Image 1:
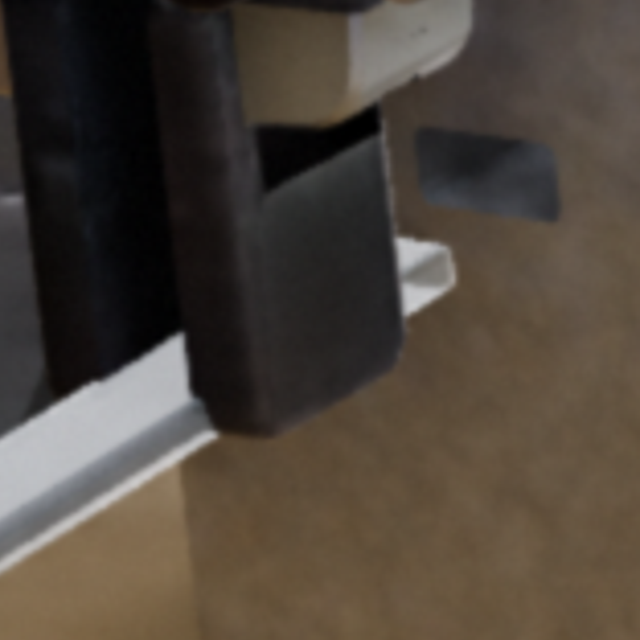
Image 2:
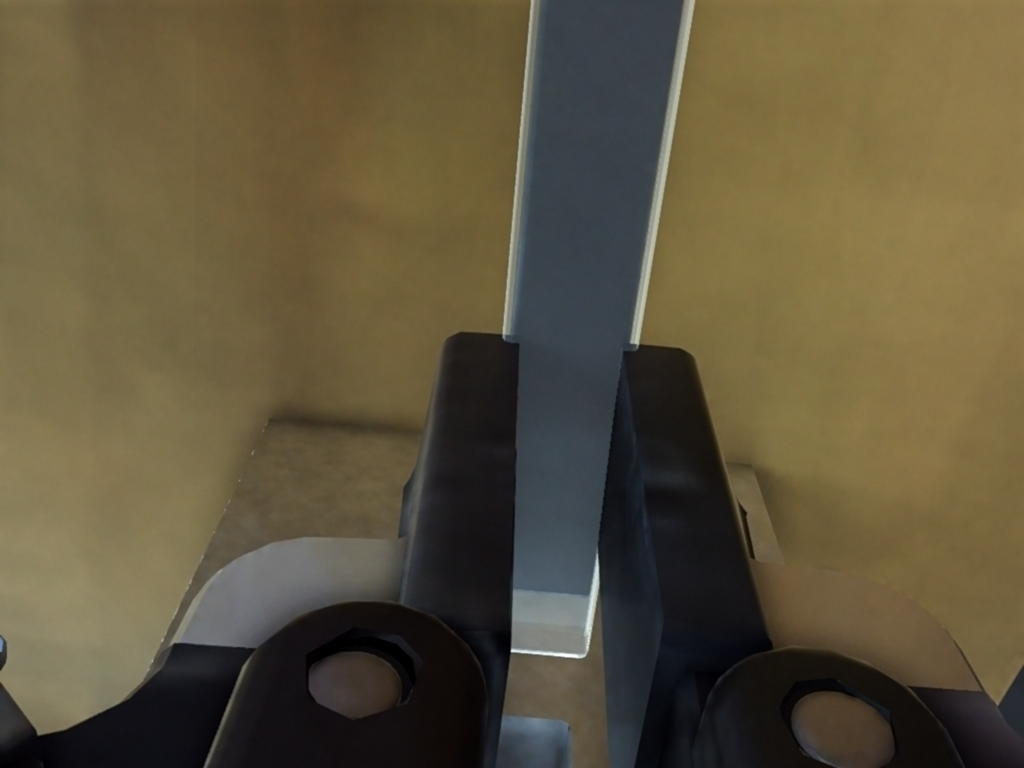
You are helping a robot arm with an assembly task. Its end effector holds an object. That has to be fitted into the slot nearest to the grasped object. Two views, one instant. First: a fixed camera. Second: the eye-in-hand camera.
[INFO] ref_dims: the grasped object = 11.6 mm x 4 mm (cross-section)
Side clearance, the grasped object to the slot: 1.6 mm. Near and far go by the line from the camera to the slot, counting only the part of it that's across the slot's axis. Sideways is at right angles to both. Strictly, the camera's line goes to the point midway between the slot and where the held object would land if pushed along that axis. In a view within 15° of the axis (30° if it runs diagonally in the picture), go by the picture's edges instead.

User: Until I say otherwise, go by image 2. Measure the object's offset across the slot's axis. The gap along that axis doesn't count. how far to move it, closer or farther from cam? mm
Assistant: closer, 4 mm

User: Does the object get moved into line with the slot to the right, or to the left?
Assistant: left

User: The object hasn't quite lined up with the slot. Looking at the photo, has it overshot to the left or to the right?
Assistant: It has overshot to the right.
